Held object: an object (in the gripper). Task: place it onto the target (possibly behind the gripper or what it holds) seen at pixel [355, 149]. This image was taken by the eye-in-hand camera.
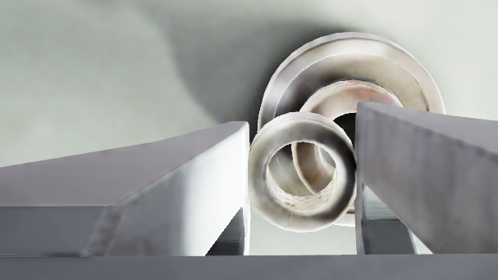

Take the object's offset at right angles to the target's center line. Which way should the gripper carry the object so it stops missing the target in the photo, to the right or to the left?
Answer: It should carry it to the right.
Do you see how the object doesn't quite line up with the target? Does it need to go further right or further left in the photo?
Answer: It needs to go further right.
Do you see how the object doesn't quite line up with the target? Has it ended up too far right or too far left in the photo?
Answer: It's ended up too far left.
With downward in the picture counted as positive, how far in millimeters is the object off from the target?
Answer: +2 mm
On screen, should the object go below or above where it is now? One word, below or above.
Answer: above
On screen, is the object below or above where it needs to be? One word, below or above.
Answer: below
